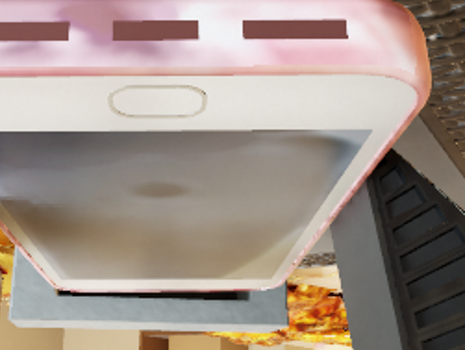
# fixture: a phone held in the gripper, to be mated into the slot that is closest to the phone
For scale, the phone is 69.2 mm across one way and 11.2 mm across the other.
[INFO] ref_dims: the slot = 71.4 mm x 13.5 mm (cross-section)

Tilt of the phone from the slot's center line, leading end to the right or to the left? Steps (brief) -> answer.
Leading end at (166, 275)
50 mm back along its center line: (165, 232)
If it were straight, that would be at (188, 241)
The difference has a component of 23.4 px to the left
At about 4.13 px/mm, that's 23.4 / 4.13 = 5.7 mm
Its tail end leans asin(5.7 / 50) = 7° that way, so its leading end points to the right
Final answer: Right

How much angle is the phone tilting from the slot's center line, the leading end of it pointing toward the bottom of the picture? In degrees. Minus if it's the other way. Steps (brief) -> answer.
Leading end at (166, 275)
50 mm back along its center line: (165, 232)
If it were straight, that would be at (188, 241)
The difference has a component of 8.9 px toward the top of the picture
At about 4.09 px/mm, that's 8.9 / 4.09 = 2.2 mm
Its tail end leans asin(2.2 / 50) = 3° that way, so its leading end points toward the bottom of the picture
Final answer: 3

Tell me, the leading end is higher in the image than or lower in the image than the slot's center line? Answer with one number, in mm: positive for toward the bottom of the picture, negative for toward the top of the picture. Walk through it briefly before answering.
Leading end at (166, 275), slot at (154, 279)
Gap along the axis ≈ 35.6 mm
Pushed straight in, it lands at (156, 290)
Its miss has a component of 11.4 px toward the bottom of the picture
Scale that way ≈ 2.79 px/mm
Offset = 11.4 / 2.79 = 4.1 mm
Final answer: 4.1
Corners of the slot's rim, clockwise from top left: (56, 257), (250, 264), (251, 301), (53, 295)
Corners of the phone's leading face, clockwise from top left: (74, 258), (259, 257), (261, 291), (72, 292)
